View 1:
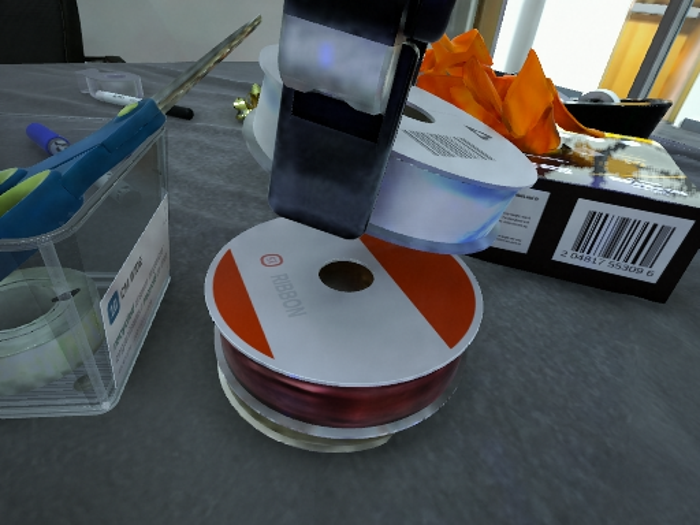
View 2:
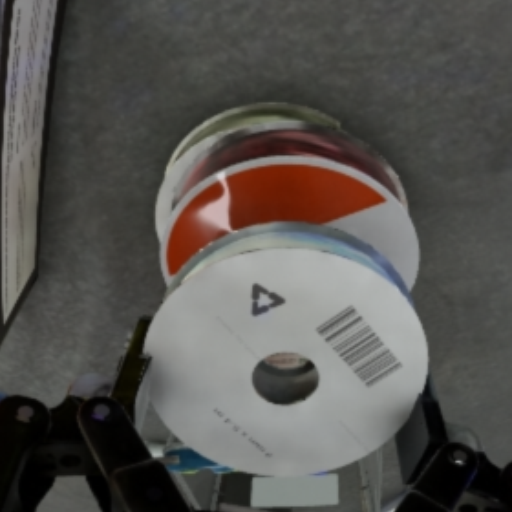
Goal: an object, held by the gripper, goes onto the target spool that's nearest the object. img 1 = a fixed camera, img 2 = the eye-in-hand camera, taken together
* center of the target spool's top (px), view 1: (346, 273)
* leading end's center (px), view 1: (377, 168)
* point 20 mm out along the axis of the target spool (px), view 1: (351, 225)
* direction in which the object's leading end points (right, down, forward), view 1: [-0.36, 0.75, 0.55]
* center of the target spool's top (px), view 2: (289, 271)
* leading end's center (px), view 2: (287, 342)
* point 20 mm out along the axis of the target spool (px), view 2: (288, 309)
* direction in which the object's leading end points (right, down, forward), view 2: [0.04, -0.29, 0.96]
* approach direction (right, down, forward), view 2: [0.06, -0.55, 0.83]
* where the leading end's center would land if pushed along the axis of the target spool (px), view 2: (288, 258)
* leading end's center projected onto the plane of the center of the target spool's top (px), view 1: (363, 274)
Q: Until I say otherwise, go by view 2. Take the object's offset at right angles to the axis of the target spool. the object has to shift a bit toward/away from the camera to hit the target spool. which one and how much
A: away, 6 mm
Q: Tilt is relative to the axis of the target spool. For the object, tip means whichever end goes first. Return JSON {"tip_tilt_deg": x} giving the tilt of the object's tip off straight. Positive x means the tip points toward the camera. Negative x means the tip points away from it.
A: {"tip_tilt_deg": -16}
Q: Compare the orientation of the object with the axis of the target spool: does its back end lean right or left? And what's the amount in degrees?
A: 1 deg right
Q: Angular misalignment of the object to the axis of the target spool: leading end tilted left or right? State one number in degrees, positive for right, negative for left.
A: -1
